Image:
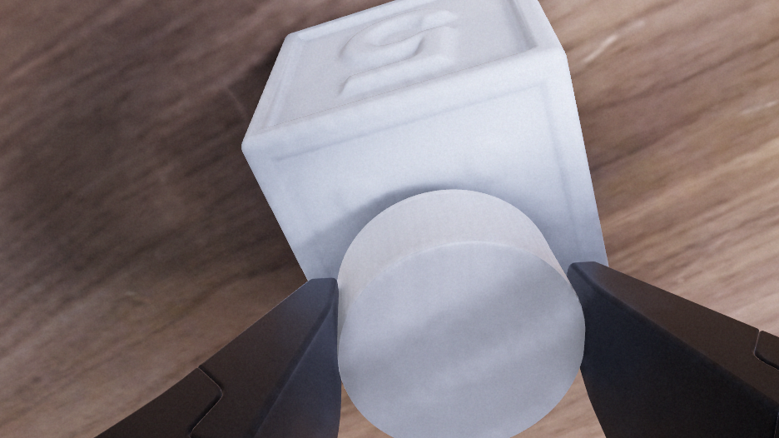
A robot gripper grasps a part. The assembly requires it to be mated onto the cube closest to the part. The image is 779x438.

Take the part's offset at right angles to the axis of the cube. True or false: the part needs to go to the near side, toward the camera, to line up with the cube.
True

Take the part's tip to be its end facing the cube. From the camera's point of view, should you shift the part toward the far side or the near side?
The near side

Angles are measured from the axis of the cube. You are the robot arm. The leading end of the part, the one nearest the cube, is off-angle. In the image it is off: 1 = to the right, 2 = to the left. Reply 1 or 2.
2

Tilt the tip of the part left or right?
Right

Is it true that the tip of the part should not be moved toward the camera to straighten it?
No

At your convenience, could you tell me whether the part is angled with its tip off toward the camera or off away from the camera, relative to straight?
Away
